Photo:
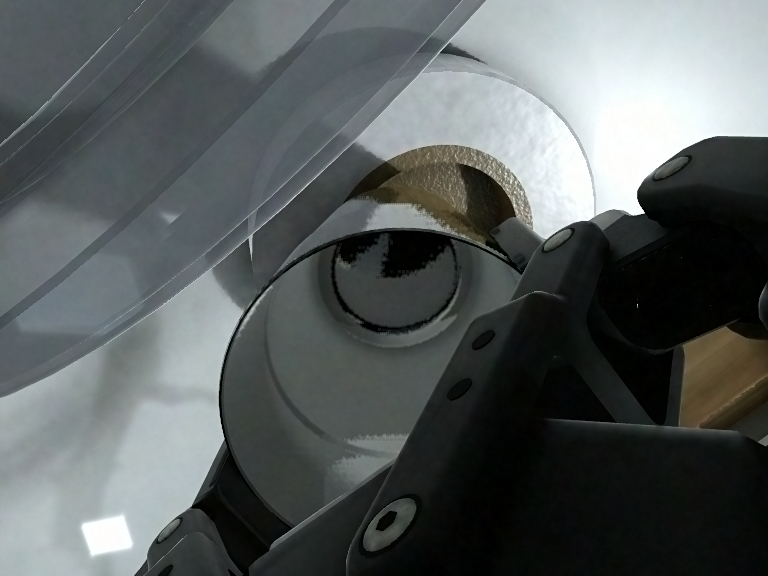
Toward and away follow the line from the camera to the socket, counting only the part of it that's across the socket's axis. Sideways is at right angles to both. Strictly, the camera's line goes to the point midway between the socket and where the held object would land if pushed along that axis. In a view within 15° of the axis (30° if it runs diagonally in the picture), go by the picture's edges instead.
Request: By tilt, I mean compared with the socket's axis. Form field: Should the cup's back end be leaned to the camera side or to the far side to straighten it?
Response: The back end should be leaned 16° to the far side.
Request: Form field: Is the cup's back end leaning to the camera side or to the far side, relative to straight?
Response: The back end leans 16° to the camera side.
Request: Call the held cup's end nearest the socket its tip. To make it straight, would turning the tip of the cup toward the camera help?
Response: Yes
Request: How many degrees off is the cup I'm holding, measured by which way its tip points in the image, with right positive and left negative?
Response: 6°
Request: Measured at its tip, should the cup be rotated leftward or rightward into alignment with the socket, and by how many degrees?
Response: Leftward, 6°
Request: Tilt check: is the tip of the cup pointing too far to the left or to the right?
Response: right
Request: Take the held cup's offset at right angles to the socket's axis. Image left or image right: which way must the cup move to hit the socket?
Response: Image right
